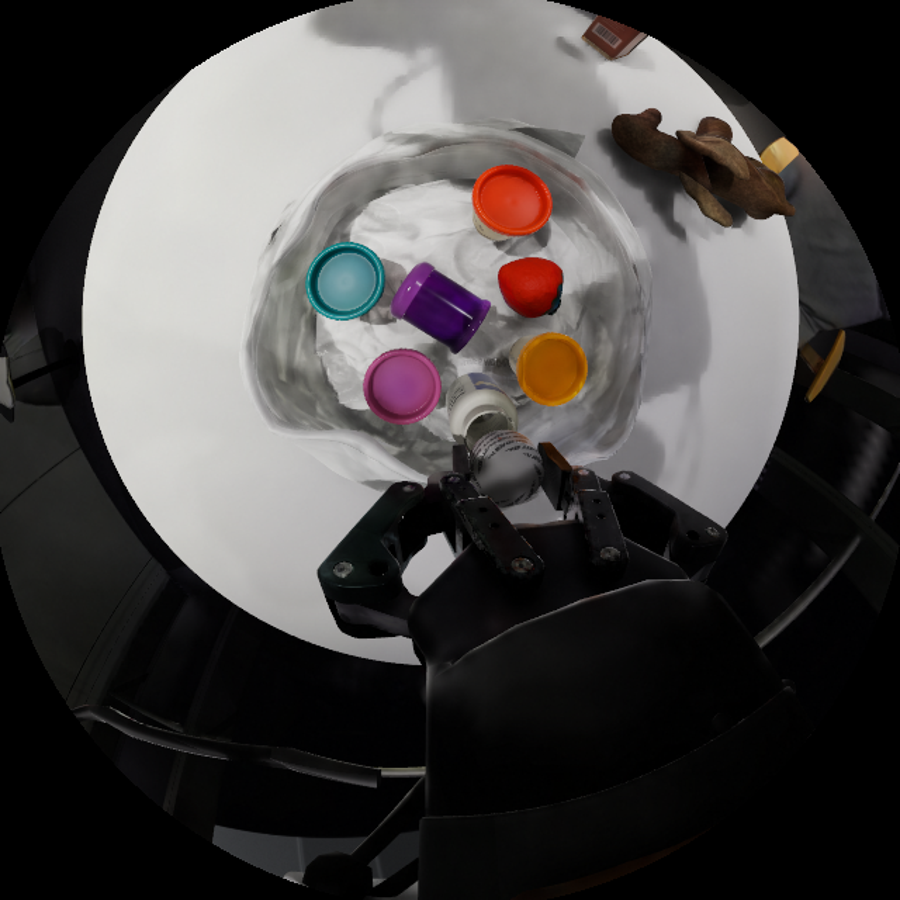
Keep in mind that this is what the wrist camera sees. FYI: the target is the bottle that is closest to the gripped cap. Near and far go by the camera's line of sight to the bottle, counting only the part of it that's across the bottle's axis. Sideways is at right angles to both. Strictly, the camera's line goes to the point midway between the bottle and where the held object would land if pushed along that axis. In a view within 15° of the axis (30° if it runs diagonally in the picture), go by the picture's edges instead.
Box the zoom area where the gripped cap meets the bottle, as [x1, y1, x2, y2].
[430, 370, 580, 520]
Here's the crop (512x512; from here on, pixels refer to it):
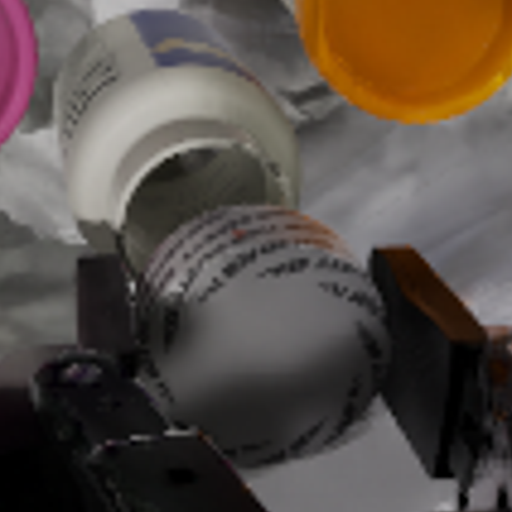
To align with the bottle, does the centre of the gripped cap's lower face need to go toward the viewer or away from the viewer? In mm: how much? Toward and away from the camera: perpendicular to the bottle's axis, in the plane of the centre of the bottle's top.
Toward, 6.7 mm
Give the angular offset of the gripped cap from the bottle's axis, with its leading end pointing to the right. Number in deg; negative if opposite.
2
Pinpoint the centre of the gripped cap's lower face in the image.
(245, 307)
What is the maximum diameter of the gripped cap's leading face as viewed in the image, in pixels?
227 px
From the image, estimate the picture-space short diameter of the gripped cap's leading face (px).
194 px
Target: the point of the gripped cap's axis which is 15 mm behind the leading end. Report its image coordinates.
(262, 355)
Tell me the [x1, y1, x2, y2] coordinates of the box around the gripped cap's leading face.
[132, 203, 355, 401]
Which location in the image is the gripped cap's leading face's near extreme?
(202, 213)
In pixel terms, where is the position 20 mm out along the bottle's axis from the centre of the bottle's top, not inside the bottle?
(230, 276)
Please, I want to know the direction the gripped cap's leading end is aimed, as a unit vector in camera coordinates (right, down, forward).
[-0.03, -0.45, 0.89]
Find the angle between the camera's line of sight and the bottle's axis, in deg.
26°
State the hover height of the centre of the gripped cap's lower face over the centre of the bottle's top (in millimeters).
19.3 mm
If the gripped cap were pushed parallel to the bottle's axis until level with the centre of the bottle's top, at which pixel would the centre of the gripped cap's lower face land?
(222, 257)
